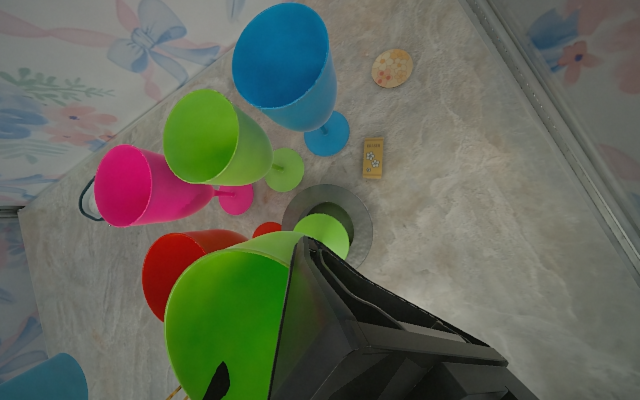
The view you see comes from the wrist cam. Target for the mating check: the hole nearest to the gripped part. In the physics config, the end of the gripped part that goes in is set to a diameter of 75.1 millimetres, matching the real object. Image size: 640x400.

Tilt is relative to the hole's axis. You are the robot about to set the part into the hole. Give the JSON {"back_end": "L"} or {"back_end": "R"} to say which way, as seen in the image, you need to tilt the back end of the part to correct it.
{"back_end": "L"}
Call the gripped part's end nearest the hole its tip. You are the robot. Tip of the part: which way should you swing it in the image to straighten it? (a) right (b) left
a
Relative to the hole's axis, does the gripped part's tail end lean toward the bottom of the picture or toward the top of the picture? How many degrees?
down, 4°
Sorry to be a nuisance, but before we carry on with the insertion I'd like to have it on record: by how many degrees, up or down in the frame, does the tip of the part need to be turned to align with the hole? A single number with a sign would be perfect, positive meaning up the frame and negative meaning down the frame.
-4°
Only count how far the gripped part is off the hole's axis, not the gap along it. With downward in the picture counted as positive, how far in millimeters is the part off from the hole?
+12.5 mm
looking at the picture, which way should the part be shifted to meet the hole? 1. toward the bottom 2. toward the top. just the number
2
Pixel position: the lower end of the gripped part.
x=319, y=242
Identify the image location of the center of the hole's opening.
x=324, y=231
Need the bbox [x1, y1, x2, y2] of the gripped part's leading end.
[291, 213, 349, 271]
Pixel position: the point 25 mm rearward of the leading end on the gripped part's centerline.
x=315, y=248
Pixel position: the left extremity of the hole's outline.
x=296, y=230
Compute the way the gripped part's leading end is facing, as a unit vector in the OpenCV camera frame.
[0.19, -0.05, 0.98]
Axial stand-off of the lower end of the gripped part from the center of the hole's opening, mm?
Hard to tell from this far: probably 9 to 36 mm. A closer look would help.
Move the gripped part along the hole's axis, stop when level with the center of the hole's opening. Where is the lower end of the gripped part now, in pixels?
x=323, y=240
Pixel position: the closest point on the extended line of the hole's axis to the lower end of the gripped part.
x=320, y=233
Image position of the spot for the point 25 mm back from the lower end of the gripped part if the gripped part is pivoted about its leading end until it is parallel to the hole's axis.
x=313, y=246
